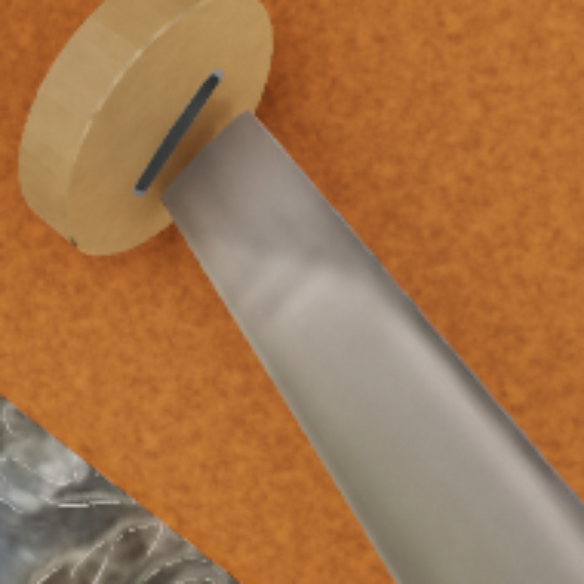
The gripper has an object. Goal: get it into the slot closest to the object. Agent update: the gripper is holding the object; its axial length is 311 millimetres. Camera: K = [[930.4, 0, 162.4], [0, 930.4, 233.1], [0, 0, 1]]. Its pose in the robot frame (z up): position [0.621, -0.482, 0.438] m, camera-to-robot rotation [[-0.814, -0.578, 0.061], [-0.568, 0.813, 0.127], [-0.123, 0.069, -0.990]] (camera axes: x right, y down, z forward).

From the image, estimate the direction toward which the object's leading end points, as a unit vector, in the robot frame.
[0.68, -0.20, -0.71]

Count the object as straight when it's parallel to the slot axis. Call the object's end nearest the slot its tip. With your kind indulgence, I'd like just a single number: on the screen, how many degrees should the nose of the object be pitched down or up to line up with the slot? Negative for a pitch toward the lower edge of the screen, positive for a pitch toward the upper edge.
-12°

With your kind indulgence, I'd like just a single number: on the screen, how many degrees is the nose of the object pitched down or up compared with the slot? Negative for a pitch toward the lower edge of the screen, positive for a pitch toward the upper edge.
+12°

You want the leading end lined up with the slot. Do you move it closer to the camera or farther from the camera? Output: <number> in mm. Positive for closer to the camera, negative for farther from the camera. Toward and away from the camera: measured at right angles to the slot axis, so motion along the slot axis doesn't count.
11

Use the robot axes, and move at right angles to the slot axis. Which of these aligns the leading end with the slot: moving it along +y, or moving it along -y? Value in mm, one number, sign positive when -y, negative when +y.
1

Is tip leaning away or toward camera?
away

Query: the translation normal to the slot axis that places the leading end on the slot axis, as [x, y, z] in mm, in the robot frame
[3.9, -0.8, 10.6]

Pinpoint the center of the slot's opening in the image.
(176, 133)

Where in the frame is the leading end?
(205, 157)

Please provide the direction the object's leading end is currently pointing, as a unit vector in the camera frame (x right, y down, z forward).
[-0.35, -0.60, 0.72]

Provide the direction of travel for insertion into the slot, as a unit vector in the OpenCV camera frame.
[-0.72, -0.57, 0.40]

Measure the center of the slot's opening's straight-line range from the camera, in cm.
20.1 cm

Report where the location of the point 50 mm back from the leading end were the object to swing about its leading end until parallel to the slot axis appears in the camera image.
(388, 288)

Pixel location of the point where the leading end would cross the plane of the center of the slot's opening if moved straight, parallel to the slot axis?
(193, 148)
